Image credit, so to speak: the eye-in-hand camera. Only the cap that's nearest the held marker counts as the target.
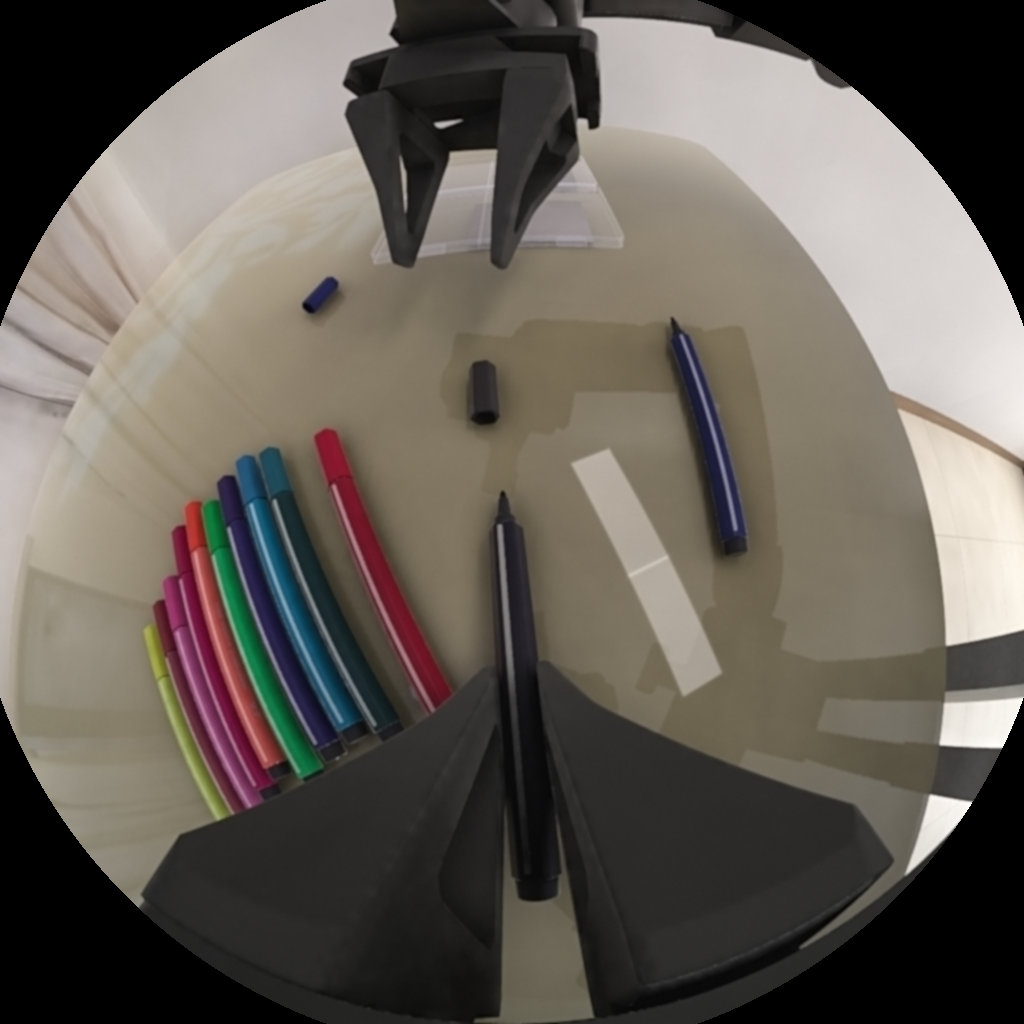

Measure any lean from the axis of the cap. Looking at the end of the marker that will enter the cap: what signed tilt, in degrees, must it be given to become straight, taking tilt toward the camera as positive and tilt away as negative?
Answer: 20°
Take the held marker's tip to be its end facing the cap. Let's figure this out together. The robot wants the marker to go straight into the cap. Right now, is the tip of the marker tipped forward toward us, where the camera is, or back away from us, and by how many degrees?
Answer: Back away from us, 20 degrees.
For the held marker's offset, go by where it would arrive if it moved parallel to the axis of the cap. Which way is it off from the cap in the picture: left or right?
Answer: Right
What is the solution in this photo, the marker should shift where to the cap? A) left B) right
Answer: A
